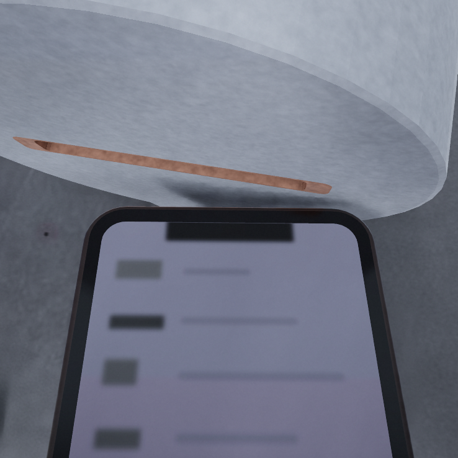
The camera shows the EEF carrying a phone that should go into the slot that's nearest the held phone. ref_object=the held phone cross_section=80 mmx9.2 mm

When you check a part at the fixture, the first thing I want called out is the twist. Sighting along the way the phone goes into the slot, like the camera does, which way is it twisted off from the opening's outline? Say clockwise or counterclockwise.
clockwise
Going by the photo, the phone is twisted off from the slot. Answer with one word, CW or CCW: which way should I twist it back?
CCW
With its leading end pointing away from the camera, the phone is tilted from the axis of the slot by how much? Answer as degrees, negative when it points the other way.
21.0
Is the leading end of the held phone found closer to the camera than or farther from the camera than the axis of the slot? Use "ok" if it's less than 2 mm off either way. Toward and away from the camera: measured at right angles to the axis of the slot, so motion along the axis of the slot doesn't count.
ok
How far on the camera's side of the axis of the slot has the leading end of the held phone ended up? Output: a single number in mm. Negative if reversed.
-0.4
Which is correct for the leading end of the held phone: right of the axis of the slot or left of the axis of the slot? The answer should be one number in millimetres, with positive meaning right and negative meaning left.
20.3
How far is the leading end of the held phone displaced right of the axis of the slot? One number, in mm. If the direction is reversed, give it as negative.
20.3
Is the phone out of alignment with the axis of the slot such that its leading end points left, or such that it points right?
Left
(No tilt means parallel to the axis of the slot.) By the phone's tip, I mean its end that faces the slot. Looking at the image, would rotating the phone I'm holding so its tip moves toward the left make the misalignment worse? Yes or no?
Yes
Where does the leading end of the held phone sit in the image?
(229, 212)
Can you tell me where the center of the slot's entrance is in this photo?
(167, 165)
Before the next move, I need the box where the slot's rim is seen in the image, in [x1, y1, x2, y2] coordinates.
[35, 140, 307, 189]
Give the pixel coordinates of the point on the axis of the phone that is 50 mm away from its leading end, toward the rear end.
(230, 395)
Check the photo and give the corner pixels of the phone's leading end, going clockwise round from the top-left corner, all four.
(107, 203), (350, 206), (343, 220), (113, 218)
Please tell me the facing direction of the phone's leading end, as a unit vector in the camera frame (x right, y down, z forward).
[0.01, -0.87, 0.48]
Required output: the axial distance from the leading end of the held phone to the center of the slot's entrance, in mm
10.1 mm
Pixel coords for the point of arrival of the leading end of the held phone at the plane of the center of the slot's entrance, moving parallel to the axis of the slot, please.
(235, 179)
